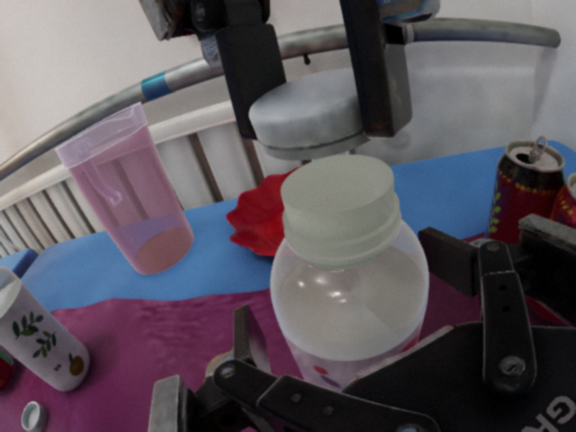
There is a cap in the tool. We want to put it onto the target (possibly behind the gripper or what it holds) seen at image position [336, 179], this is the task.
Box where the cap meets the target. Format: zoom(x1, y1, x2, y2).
zoom(210, 50, 430, 270)
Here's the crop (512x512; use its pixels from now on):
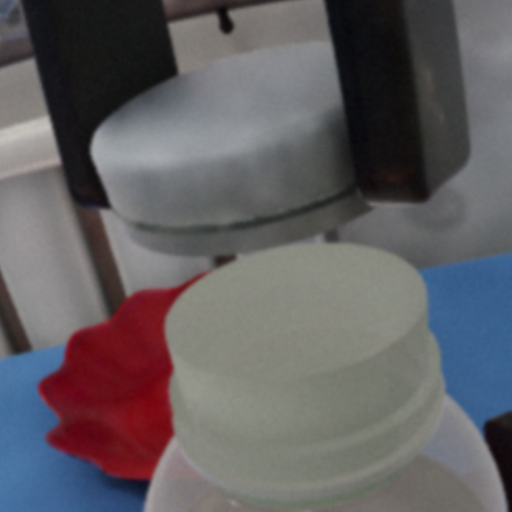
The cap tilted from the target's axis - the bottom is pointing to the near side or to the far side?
Far side
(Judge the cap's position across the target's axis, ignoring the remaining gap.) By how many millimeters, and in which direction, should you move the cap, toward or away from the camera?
5.9 mm toward the camera
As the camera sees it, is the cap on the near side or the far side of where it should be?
the far side
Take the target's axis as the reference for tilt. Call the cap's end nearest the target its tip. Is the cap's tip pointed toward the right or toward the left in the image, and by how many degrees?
Toward the right, 4°
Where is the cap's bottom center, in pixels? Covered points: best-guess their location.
[264, 173]
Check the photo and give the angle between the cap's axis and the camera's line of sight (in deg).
67
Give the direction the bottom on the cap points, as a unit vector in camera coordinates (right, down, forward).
[0.31, 0.72, 0.62]
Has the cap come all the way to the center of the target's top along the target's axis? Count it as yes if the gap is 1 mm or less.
No
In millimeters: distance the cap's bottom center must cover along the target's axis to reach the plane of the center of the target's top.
15.8 mm
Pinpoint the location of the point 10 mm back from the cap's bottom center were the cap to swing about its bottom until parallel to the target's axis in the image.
[248, 99]
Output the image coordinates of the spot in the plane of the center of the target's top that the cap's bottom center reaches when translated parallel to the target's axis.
[286, 280]
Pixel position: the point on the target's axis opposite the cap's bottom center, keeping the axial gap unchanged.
[271, 186]
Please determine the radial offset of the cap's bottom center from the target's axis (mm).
5.9
